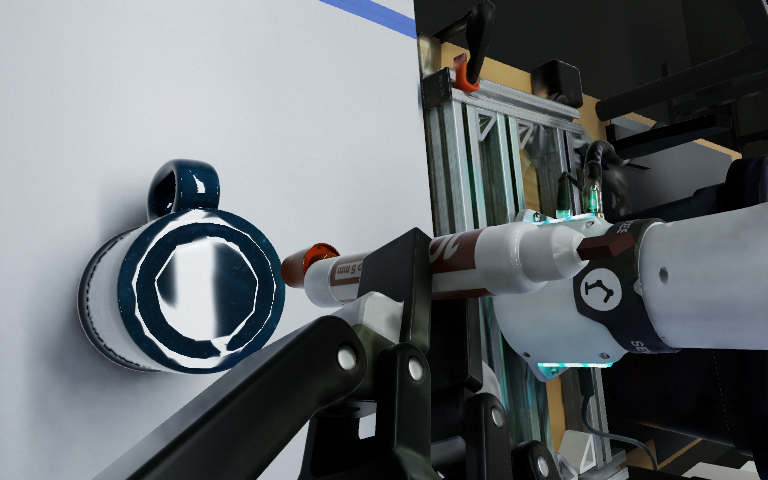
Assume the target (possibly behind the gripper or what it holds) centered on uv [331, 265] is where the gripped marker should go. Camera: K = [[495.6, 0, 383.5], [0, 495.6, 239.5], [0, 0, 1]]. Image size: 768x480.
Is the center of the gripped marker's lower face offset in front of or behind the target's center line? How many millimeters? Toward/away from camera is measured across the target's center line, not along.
in front, 5 mm
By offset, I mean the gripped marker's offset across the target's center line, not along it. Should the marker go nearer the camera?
No
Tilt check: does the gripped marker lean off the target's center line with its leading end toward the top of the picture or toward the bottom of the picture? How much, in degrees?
0°
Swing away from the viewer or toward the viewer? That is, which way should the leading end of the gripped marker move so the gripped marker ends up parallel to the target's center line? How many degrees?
toward, 1°
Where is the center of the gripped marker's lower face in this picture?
x=324, y=283
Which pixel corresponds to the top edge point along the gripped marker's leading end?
x=321, y=260
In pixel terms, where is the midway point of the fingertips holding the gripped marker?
x=419, y=265
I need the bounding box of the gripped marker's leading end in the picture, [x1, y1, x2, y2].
[303, 260, 344, 308]
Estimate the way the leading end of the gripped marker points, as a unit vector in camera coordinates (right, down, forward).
[-0.63, 0.14, 0.77]
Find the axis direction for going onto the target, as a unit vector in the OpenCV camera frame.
[-0.64, 0.14, 0.76]
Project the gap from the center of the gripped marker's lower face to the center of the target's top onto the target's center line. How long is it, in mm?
1 mm
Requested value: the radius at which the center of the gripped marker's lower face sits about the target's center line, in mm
8 mm
